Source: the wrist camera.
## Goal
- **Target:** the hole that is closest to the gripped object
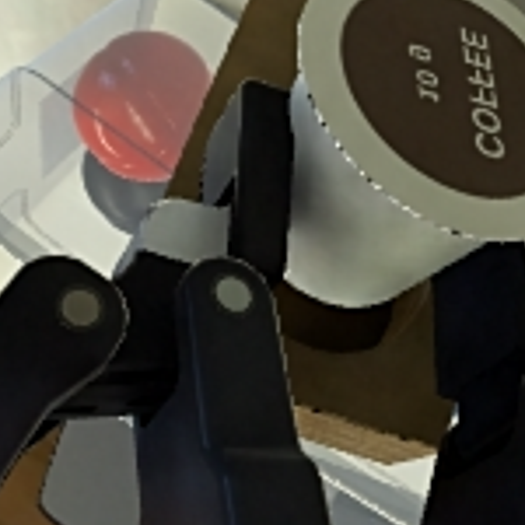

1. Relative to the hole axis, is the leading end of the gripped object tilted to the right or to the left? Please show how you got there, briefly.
Leading end at (338, 217)
30 mm back along its center line: (413, 134)
If it were straight, that would be at (385, 148)
The difference has a component of 30.3 px to the right
At about 5.98 px/mm, that's 30.3 / 5.98 = 5.1 mm
Its rear end leans asin(5.1 / 30) = 10° that way, so its leading end points to the left
Answer: Left
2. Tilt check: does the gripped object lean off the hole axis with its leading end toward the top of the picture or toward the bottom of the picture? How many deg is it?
Down, 6°
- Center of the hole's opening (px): (337, 255)
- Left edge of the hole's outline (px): (238, 248)
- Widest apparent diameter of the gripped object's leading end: 193 px
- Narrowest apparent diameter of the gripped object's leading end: 154 px
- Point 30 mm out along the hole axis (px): (379, 201)
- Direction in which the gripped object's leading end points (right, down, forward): [-0.35, 0.48, 0.81]
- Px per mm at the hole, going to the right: 4.5
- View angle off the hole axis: 24°
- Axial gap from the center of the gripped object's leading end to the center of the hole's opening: 19.3 mm
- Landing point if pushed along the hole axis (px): (315, 250)
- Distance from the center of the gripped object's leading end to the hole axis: 4.9 mm
